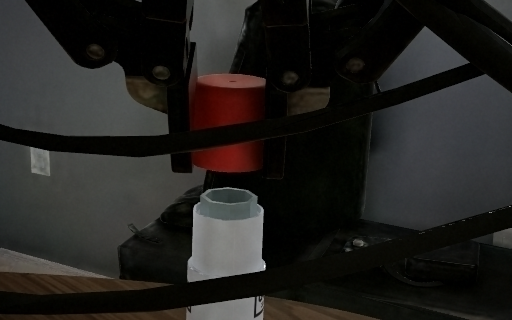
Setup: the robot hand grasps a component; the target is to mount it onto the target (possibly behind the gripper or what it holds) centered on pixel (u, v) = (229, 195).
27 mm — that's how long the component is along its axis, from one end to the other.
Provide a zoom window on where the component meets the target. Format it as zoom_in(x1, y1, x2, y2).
zoom_in(170, 80, 360, 270)
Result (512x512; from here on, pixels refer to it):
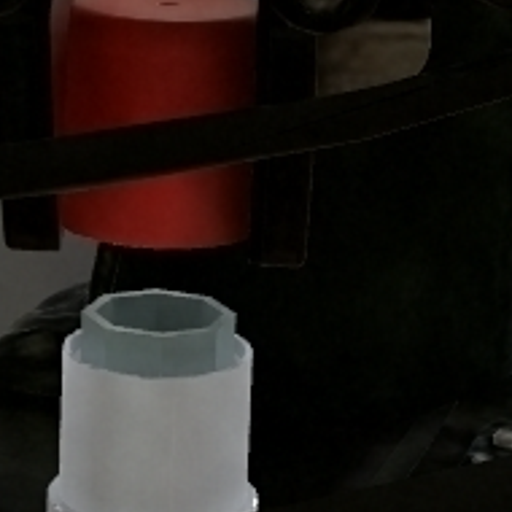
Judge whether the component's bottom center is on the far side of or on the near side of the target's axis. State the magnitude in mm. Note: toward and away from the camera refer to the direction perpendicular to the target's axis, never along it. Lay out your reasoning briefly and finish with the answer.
Bottom at (160, 217), target at (159, 312)
Gap along the axis ≈ 12.9 mm
Pushed straight on, it lands at (157, 318)
Its miss has a component of 6.7 px to the near side
Scale that way ≈ 2.52 px/mm
Offset = 6.7 / 2.52 = 2.7 mm
Answer: 2.7 mm to the near side
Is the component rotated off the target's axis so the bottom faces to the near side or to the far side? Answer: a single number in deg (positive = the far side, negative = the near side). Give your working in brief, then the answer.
If it were straight, the component would be seen about 74° from end-on
It's seen about 74° from end-on
Its top leans 74 - 74 = 0°
Answer: 0
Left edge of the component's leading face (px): (51, 213)
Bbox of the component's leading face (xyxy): [51, 188, 269, 249]
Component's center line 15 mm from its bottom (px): (165, 97)
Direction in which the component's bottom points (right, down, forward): [-0.04, 0.96, 0.28]
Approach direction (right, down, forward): [-0.04, 0.96, 0.27]
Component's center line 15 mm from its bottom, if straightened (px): (165, 96)
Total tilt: 0 degrees
